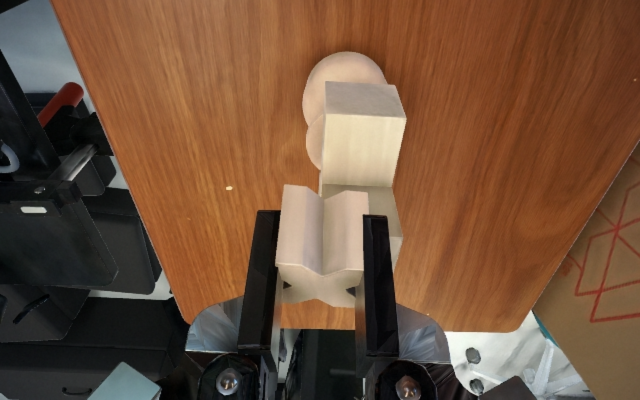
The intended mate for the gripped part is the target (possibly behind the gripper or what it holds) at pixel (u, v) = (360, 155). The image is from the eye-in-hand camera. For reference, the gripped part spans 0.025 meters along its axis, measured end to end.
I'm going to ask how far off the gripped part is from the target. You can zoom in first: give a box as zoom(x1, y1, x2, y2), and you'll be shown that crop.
zoom(180, 10, 480, 310)
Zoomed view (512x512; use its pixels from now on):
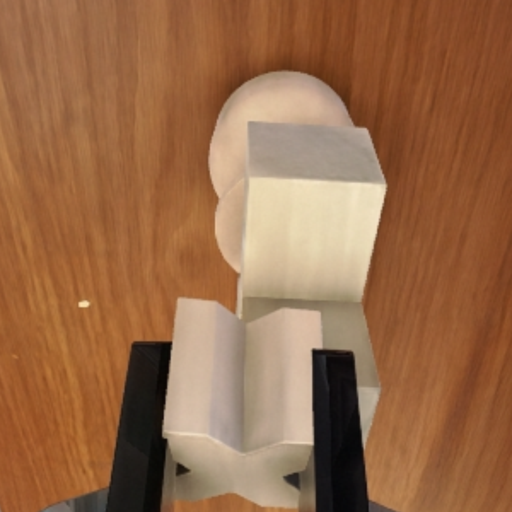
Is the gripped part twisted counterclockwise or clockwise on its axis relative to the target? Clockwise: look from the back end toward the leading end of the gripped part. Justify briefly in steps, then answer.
Across its leading end, its midline runs from (173, 338) to (306, 351)
Matched to the target, that would run from (173, 341) to (307, 348)
So it's rolled about 5° clockwise
So: clockwise
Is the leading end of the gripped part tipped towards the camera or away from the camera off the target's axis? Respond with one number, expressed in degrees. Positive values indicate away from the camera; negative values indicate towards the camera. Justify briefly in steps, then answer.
If it were straight, the gripped part would be seen about 43° from end-on
It's seen about 54° from end-on
Its back end leans 54 - 43 = 11° away from the camera, so its leading end points towards the camera
So: -11
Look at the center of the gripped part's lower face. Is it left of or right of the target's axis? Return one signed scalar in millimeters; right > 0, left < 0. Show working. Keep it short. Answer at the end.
Leading end at (240, 345), target at (308, 248)
Gap along the axis ≈ 37.4 mm
Pushed straight on, it lands at (244, 230)
Its miss has a component of 63.7 px left
Scale that way ≈ 4.48 px/mm
Offset = 63.7 / 4.48 = 14.2 mm
So: -14.2
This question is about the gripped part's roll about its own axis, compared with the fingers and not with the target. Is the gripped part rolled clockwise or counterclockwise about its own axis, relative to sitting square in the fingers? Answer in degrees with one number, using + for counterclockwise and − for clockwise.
-5
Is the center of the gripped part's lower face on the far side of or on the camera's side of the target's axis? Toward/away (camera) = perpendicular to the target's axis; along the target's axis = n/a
camera's side
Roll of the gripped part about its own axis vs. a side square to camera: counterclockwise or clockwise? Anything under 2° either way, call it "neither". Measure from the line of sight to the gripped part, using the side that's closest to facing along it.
clockwise
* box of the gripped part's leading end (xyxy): [170, 295, 321, 386]
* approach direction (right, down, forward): [0.02, -0.66, 0.76]
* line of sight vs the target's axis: 35°
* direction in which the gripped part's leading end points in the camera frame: [0.03, -0.79, 0.61]
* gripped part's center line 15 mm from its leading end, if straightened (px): (238, 408)
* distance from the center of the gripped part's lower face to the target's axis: 15.3 mm
